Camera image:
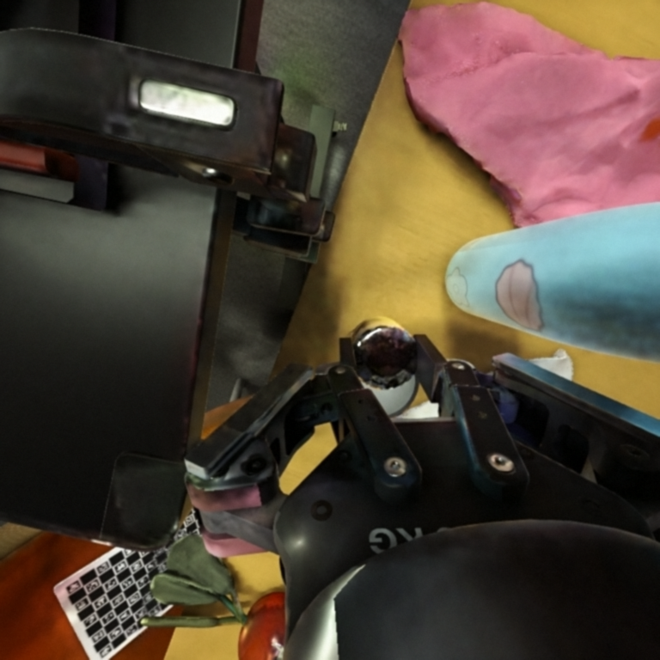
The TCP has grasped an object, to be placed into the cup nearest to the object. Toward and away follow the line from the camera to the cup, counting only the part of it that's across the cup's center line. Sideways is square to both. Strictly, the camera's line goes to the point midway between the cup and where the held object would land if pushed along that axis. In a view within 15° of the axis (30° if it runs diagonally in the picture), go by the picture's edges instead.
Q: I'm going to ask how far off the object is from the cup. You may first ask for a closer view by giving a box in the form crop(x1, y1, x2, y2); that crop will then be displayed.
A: crop(250, 230, 520, 500)
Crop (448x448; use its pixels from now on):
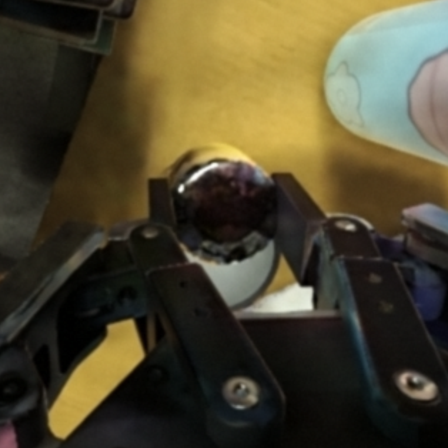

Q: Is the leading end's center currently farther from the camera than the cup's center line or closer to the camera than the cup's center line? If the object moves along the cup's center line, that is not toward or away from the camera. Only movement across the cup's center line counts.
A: Closer

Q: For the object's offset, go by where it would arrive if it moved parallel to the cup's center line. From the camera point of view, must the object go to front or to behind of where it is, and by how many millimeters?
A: To behind, 28.7 mm

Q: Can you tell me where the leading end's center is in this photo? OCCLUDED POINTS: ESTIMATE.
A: (212, 190)

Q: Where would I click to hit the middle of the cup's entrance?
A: (212, 252)

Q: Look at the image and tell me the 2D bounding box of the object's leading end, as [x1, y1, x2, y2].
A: [164, 142, 260, 235]

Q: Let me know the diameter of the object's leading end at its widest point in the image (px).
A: 97 px

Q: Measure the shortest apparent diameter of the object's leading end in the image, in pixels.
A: 92 px

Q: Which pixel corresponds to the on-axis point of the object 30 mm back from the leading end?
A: (224, 213)

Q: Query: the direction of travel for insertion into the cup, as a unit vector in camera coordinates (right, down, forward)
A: [0.03, -0.20, 0.98]

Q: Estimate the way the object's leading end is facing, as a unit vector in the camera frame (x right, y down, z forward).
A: [0.03, -0.21, 0.98]

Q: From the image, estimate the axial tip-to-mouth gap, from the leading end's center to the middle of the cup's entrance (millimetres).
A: 11.2 mm

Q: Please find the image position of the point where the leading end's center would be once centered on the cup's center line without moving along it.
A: (215, 263)

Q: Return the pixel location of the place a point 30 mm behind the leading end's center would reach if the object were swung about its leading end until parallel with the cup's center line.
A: (224, 213)
